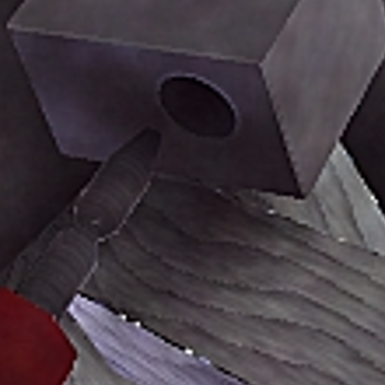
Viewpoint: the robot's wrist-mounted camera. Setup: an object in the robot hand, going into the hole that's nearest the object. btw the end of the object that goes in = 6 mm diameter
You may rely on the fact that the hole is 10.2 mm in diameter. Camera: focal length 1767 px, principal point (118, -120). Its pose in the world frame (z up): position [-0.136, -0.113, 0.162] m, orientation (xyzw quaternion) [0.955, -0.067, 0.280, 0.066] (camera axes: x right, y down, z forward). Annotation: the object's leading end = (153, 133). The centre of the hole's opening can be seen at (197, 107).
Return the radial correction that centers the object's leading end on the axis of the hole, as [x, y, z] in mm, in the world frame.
[1.0, 3.6, 7.3]

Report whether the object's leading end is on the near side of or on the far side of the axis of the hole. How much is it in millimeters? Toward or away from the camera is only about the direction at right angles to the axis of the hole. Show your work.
Leading end at (153, 133), hole at (197, 107)
Gap along the axis ≈ 1.3 mm
Pushed straight in, it lands at (158, 126)
Its miss has a component of 37.0 px to the far side
Scale that way ≈ 4.75 px/mm
Offset = 37.0 / 4.75 = 7.8 mm
Answer: far side, 7.8 mm

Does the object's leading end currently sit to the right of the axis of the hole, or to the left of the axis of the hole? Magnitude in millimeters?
left, 2.8 mm

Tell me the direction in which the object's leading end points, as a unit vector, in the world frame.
[0.84, 0.42, -0.35]

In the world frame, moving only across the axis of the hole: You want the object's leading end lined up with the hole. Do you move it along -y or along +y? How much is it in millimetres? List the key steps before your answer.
Move right ≈ 2.8 mm, along [0.56, -0.58, 0.59]
Move to the far side ≈ -7.8 mm, along [0.07, -0.67, -0.74]
y: 2.8 × -0.58 + -7.8 × -0.67 = 3.6 mm
Answer: +y, 3.6 mm

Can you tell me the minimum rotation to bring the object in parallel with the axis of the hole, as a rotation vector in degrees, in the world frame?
[1, 0, 2]

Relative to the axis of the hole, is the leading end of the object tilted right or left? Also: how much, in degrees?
right, 1°

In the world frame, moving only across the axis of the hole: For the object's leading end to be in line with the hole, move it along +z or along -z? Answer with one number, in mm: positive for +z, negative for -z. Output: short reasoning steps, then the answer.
Move right ≈ 2.8 mm, along [0.56, -0.58, 0.59]
Move to the far side ≈ -7.8 mm, along [0.07, -0.67, -0.74]
z: 2.8 × 0.59 + -7.8 × -0.74 = 7.4 mm
Answer: +7.4

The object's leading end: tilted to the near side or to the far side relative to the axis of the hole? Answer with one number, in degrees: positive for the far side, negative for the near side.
+2
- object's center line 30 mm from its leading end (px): (30, 316)
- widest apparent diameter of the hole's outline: 86 px
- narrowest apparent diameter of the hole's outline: 49 px
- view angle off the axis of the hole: 55°
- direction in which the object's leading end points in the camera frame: [0.47, -0.58, 0.67]
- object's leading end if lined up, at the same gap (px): (192, 115)
